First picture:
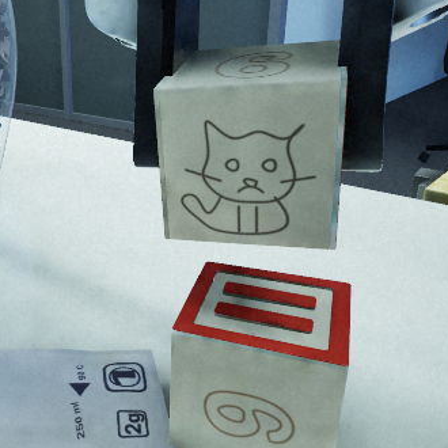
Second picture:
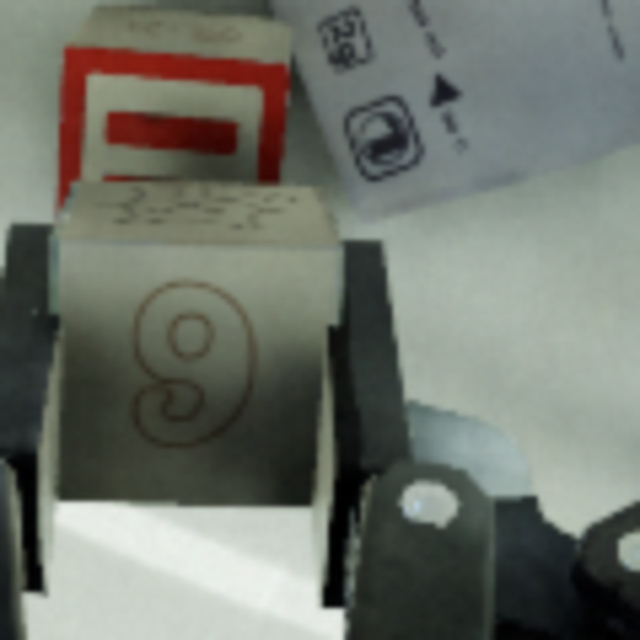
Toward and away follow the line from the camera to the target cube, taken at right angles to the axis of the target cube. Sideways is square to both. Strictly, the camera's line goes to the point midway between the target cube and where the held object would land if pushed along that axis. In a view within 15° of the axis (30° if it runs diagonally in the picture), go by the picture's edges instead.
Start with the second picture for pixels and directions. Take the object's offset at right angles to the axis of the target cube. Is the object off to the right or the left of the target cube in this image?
The right
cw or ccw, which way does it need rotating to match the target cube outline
cw
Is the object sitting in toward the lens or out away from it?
out
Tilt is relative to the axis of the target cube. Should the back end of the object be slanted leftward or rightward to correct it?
It should be slanted leftward.
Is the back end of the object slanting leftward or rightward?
It slants rightward.
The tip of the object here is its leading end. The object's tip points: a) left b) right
a
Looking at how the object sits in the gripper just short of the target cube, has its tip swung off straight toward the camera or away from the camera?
Its tip has swung 6° away from the camera.
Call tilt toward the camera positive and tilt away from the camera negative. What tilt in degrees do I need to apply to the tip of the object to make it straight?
+6°
